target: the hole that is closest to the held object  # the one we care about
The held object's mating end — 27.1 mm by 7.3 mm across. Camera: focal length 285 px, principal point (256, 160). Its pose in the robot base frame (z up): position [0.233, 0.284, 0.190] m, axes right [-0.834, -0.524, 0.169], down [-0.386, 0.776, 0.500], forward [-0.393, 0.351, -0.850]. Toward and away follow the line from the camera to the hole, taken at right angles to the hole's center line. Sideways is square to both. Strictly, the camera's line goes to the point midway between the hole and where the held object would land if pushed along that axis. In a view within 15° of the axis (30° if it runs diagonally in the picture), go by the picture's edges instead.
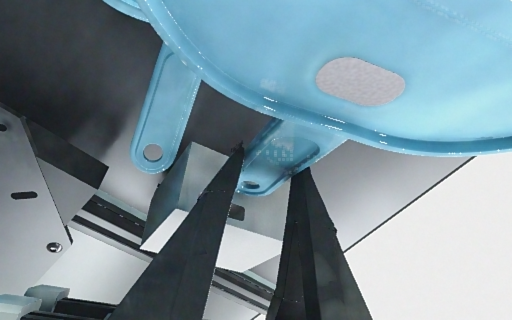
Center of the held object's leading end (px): (242, 189)
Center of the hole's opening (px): (222, 207)
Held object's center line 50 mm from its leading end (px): (277, 158)
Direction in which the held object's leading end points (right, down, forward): [-0.35, 0.37, 0.86]
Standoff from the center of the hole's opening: 0.002 m
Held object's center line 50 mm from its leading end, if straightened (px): (296, 143)
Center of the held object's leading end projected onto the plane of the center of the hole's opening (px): (240, 191)
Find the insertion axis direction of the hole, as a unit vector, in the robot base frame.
[0.00, 0.92, -0.40]
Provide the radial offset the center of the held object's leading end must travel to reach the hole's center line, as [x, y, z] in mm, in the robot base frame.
[10.6, 6.0, 13.8]
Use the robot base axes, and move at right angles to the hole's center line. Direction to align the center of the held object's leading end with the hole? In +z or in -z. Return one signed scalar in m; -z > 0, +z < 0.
-0.014
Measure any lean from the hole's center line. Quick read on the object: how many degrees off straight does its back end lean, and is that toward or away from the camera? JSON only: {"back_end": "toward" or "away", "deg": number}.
{"back_end": "toward", "deg": 18}
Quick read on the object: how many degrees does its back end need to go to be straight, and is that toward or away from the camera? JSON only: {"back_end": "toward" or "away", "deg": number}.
{"back_end": "away", "deg": 18}
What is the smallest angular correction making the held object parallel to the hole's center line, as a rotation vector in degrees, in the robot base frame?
[14, -4, -10]
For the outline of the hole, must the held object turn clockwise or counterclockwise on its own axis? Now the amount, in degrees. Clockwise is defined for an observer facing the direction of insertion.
Counterclockwise, 1 degree
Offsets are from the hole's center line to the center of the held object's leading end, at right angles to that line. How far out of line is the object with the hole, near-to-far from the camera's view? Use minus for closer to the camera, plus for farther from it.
+18 mm
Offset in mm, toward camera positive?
-18 mm
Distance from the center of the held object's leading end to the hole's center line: 0.018 m
